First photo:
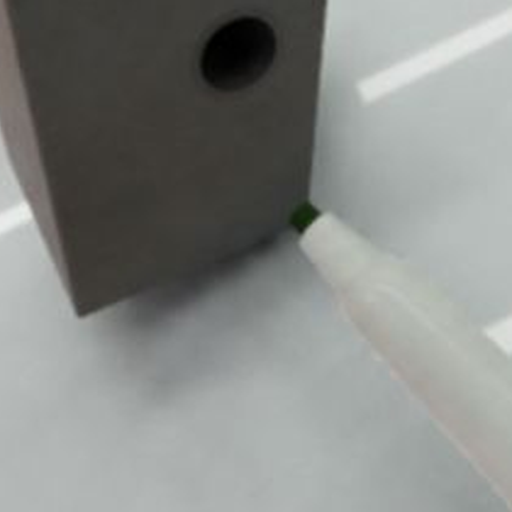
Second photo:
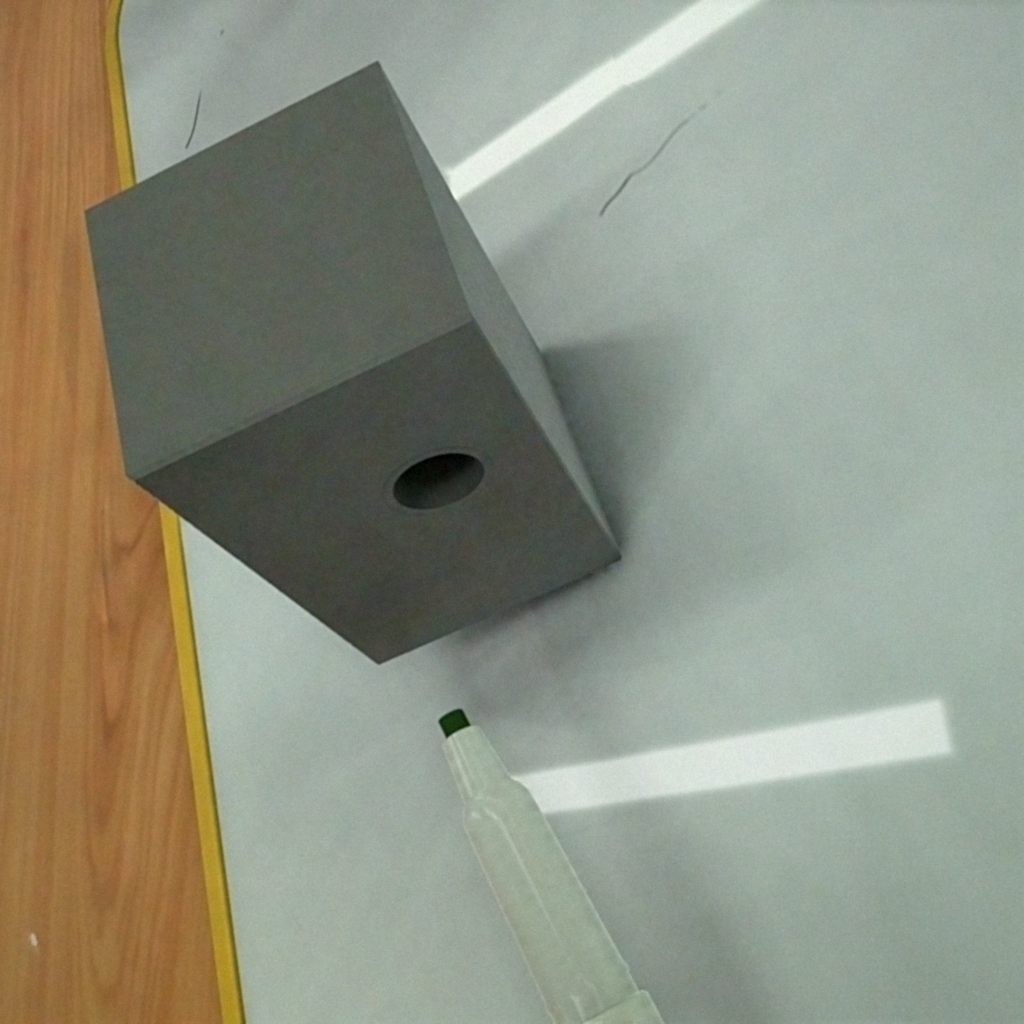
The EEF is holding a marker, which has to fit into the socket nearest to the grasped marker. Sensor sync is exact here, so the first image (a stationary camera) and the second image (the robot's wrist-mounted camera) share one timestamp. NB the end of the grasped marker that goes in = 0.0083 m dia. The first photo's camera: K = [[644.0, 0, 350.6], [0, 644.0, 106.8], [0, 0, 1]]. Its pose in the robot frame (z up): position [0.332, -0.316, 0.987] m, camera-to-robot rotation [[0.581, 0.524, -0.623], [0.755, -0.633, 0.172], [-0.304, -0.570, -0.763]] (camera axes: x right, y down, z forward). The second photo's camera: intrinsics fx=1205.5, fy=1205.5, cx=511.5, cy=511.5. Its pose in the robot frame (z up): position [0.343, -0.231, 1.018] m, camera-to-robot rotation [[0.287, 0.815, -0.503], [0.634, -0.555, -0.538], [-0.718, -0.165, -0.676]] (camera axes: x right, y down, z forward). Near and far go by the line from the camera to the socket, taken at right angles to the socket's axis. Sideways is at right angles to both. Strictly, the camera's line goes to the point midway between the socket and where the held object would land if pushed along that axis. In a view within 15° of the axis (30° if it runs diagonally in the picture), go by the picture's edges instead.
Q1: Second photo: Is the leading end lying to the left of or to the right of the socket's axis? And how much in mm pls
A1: 6 mm left
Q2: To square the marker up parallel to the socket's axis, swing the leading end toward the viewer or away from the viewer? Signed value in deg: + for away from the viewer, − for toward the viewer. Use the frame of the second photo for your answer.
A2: +5
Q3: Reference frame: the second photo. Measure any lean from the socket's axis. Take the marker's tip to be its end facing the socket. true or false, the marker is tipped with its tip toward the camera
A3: true
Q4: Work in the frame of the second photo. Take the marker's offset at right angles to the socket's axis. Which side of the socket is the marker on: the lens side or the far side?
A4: the far side
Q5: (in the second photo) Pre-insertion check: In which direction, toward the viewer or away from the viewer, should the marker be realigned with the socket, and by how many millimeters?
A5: Toward the viewer, 4 mm
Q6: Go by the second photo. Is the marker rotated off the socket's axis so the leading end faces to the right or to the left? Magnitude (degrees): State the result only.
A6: 10° left
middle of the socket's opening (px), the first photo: x=239, y=55
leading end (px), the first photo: x=300, y=213
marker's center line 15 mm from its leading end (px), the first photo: x=409, y=324
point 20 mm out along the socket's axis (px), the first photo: x=327, y=142
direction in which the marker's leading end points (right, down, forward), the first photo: [-0.68, -0.57, 0.46]
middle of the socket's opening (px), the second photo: x=438, y=482
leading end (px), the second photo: x=450, y=715
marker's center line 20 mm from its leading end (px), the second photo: x=538, y=891
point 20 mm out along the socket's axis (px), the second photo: x=487, y=634
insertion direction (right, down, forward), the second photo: [-0.29, -0.82, 0.50]
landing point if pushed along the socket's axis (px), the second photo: x=392, y=514
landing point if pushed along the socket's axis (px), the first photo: x=189, y=82
